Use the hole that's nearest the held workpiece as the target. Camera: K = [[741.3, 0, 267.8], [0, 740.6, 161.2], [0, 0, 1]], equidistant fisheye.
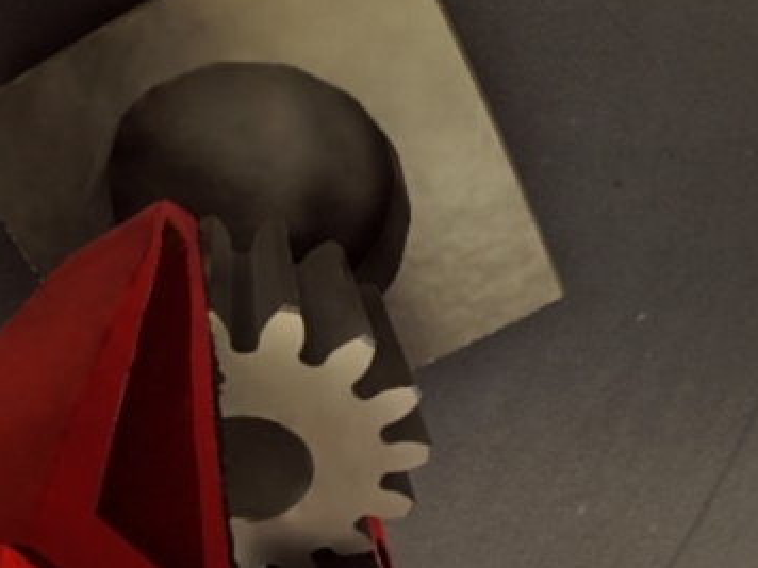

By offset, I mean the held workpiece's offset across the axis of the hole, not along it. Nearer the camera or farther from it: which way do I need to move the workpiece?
Nearer the camera.
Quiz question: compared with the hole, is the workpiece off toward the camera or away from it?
Away from it
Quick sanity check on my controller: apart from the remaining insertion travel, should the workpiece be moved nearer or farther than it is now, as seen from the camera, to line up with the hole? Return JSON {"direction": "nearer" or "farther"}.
{"direction": "nearer"}
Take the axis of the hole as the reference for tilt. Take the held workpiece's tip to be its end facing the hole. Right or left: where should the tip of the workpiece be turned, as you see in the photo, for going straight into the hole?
right
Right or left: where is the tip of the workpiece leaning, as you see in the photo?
left
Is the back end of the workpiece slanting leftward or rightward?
It slants rightward.
